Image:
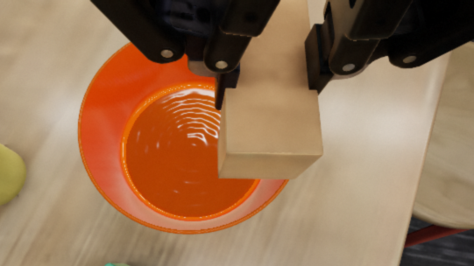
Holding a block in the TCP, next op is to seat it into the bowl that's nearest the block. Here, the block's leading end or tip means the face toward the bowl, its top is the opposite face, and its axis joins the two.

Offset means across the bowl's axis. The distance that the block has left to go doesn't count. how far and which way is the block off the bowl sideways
32.2 mm right
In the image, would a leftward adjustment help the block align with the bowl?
Yes
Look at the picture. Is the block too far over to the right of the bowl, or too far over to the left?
right
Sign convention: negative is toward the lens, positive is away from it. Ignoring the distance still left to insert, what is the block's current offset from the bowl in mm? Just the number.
6.2
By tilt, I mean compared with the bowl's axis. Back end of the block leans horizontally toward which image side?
Right
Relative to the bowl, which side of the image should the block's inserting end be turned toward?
Right
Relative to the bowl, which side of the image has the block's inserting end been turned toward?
Left
